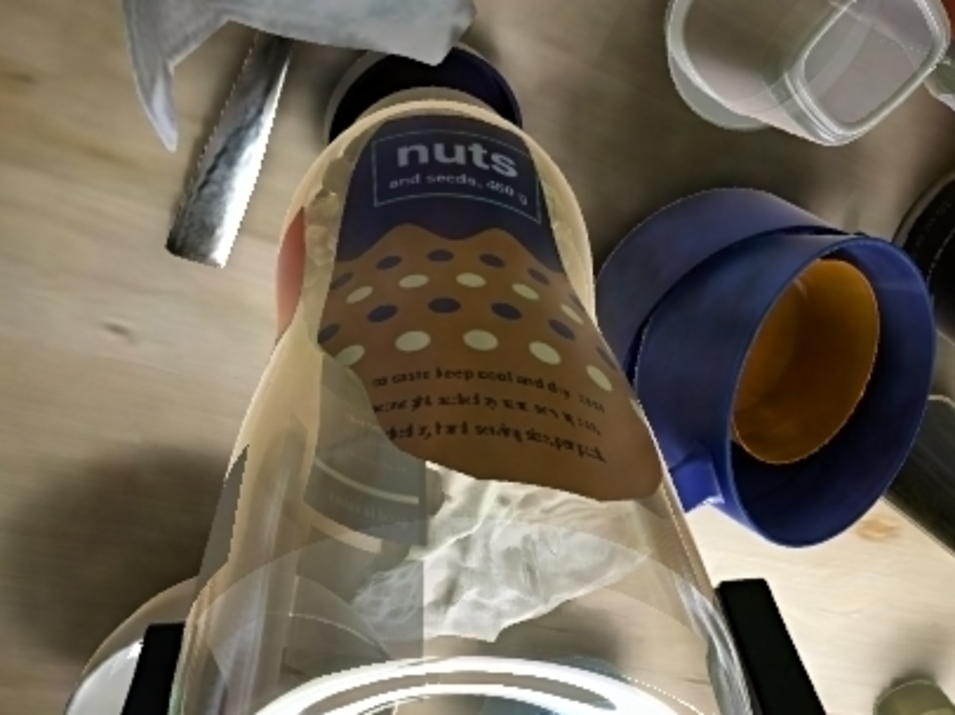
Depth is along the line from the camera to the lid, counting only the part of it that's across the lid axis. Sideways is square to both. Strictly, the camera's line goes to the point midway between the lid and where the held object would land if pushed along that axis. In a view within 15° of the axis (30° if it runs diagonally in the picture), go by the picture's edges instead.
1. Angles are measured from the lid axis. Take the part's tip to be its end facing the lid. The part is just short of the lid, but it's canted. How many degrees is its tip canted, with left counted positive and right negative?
-10°
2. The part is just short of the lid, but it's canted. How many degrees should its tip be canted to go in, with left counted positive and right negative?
+10°
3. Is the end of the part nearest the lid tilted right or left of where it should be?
right
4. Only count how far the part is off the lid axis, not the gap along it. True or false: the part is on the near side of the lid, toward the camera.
False
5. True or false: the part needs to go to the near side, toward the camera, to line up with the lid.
True
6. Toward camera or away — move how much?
6.3 mm toward the camera.
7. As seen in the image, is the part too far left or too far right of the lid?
Too far left
